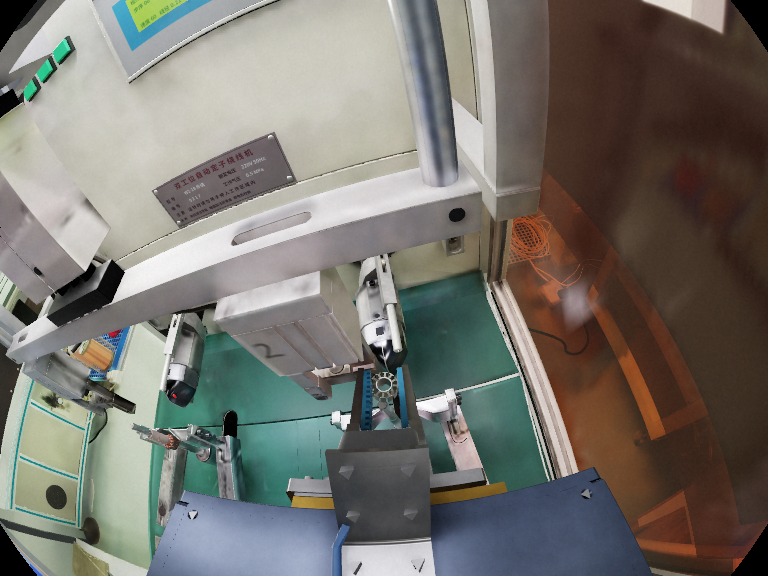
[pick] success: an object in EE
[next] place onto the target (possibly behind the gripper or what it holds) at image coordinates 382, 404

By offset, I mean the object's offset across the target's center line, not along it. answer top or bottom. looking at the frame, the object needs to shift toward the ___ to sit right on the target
bottom
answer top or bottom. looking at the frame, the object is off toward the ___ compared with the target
top
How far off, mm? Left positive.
-5.1 mm
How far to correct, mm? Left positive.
5.1 mm
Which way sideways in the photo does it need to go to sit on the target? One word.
left
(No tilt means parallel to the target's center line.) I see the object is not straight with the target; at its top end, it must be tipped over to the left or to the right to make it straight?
It must be tipped to the left.
